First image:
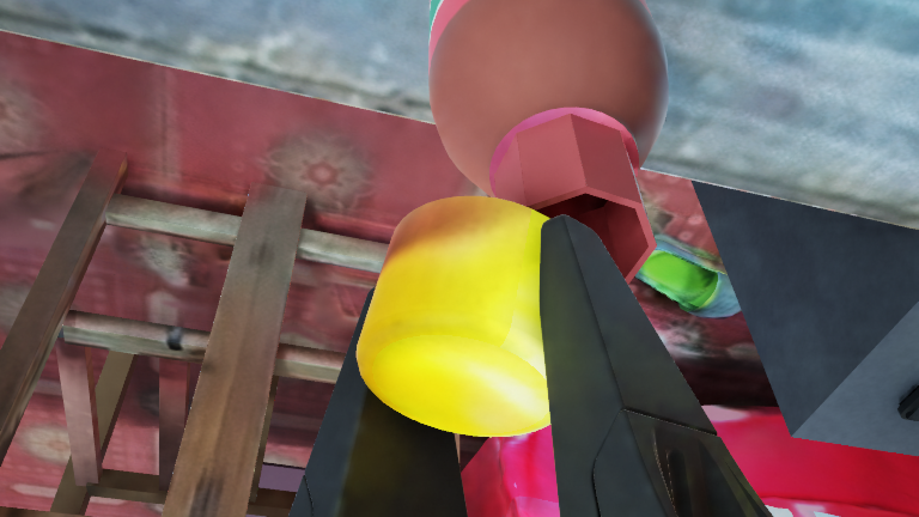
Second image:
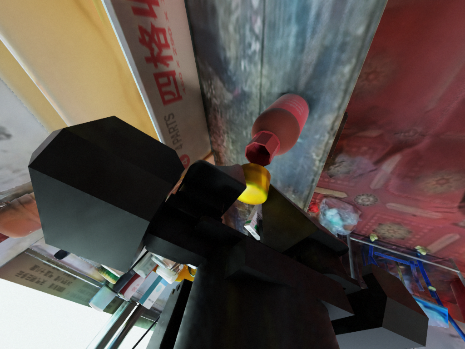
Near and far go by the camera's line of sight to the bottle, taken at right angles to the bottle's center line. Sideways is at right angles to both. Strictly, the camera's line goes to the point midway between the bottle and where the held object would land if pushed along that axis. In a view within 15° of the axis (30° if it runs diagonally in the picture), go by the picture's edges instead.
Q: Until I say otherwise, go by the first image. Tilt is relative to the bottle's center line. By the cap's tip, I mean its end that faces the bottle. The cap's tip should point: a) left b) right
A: a

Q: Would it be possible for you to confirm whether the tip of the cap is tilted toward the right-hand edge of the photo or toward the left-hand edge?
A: It is tilted toward the right-hand edge.

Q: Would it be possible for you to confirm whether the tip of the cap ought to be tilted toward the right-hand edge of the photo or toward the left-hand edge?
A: It ought to be tilted toward the left-hand edge.

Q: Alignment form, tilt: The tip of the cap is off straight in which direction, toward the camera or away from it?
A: The tip is off straight by 6° toward the camera.

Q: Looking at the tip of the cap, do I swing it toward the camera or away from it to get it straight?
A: Away

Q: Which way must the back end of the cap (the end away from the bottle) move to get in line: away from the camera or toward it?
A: Toward it

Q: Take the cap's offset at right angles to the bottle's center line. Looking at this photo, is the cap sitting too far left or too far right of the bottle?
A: It's sitting too far left.

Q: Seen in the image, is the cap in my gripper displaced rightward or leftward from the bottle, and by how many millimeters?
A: Leftward, 16.1 mm

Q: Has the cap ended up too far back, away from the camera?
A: No
